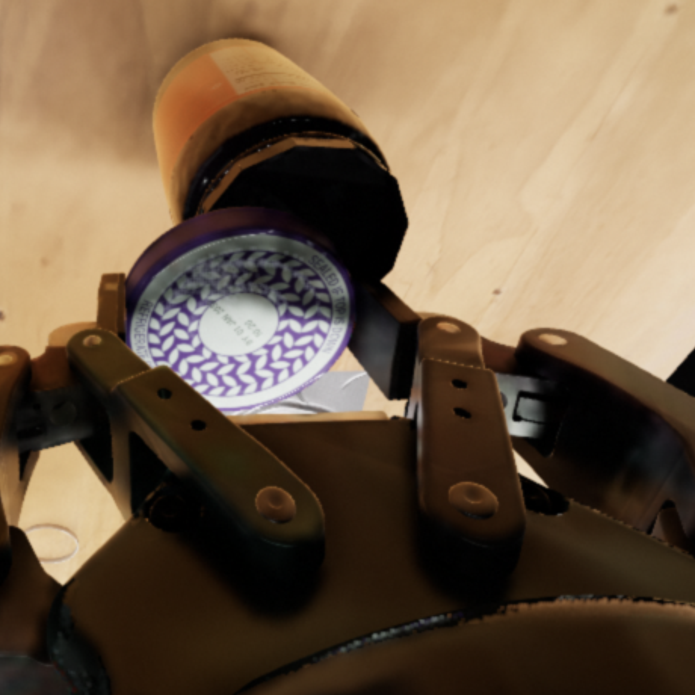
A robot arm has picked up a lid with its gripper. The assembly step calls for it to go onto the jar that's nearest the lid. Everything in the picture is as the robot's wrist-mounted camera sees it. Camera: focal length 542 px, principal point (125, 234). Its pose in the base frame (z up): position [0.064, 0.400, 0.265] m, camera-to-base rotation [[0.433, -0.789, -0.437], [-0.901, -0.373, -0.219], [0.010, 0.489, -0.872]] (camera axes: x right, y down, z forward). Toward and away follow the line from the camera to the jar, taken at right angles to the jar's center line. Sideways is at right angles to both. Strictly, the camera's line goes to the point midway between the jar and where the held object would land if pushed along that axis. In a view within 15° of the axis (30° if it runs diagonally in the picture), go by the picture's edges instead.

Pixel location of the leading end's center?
(232, 307)
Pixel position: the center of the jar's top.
(302, 242)
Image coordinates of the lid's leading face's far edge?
(268, 381)
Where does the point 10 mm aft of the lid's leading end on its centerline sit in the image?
(239, 329)
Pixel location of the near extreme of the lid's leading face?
(188, 217)
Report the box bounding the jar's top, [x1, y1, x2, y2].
[200, 145, 407, 323]
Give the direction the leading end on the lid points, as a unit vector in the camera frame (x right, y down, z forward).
[-0.03, -0.49, 0.87]
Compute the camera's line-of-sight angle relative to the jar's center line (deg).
35
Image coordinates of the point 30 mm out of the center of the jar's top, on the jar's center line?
(338, 304)
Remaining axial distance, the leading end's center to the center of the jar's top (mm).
7.0 mm
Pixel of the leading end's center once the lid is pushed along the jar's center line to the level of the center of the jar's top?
(228, 293)
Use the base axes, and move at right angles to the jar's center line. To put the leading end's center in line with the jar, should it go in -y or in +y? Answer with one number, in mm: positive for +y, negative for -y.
-10.1
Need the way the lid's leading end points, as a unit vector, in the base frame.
[-0.01, 0.02, -1.00]
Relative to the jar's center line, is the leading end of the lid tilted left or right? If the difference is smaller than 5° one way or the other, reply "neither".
neither
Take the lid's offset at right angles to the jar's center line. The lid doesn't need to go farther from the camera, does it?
No, it doesn't.
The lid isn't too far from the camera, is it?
Yes, it is.
